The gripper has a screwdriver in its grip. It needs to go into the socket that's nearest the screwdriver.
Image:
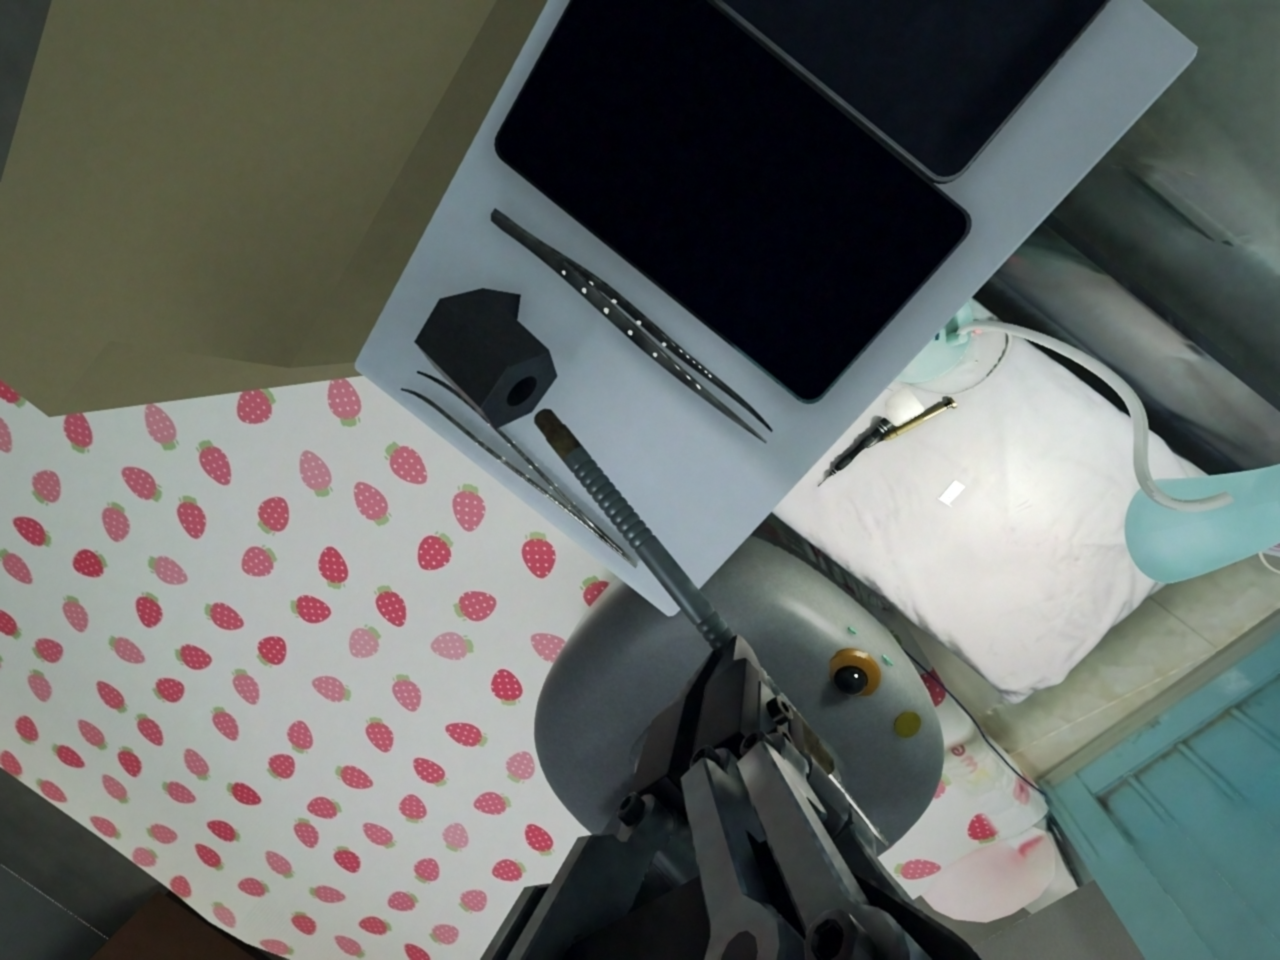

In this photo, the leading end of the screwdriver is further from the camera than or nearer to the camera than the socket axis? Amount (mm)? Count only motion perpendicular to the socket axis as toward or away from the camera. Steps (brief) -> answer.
Leading end at x=540, y=413, socket at x=522, y=391
Gap along the axis ≈ 13.9 mm
Pushed straight in, it lands at x=513, y=387
Its miss has a component of 9.0 px nearer to the camera
Scale that way ≈ 1.44 px/mm
Offset = 9.0 / 1.44 = 6.2 mm
Answer: 6.2 mm nearer

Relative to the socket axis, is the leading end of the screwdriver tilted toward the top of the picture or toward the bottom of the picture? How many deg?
7 deg up

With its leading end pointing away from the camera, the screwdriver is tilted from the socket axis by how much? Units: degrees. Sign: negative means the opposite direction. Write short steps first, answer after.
Leading end at x=540, y=413
50 mm back along its center line: x=634, y=530
If it were straight, that would be at x=647, y=517
The difference has a component of 1.4 px further from the camera
At about 0.51 px/mm, that's 1.4 / 0.51 = 2.7 mm
Its rear end leans asin(2.7 / 50) = 3° that way, so its leading end points nearer to the camera
Answer: -3

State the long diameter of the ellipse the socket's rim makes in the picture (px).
38

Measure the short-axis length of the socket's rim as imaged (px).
19

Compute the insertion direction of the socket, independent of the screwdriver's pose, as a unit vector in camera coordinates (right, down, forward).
[-0.71, -0.68, 0.22]

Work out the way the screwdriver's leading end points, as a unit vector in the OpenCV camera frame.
[-0.63, -0.76, 0.16]
